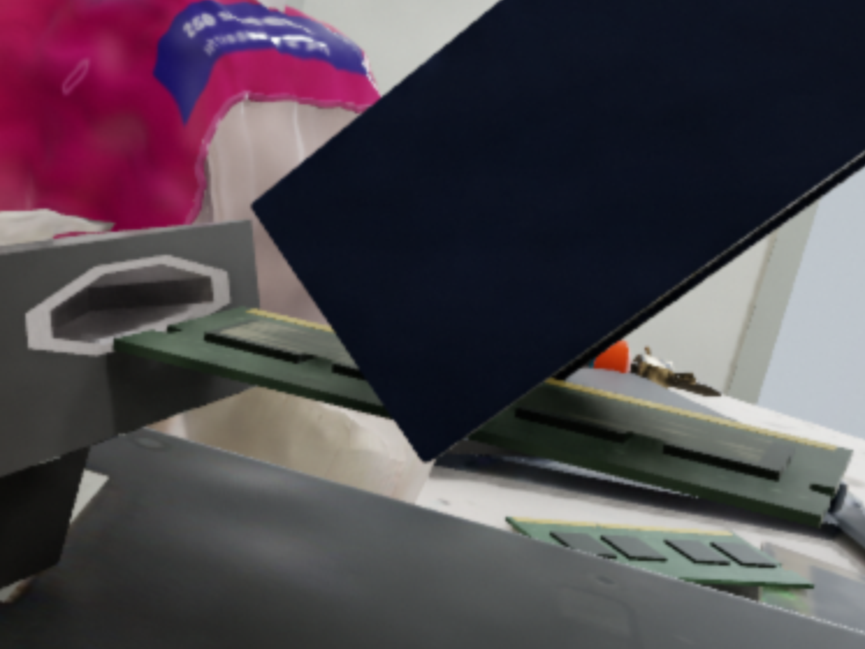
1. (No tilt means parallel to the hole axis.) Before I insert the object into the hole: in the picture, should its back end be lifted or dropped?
Lifted

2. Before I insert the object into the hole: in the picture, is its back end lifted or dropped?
Dropped

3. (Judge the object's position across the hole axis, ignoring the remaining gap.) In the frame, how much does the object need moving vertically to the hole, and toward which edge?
2.8 mm, toward the top edge

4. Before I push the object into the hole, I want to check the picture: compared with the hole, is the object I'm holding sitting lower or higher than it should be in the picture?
lower

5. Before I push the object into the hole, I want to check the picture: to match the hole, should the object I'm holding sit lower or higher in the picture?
higher

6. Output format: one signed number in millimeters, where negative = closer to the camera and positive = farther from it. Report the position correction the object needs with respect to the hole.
-6.8

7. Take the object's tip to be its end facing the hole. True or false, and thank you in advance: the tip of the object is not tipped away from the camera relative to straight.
True

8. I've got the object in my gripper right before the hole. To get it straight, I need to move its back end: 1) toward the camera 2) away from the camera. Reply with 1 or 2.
1
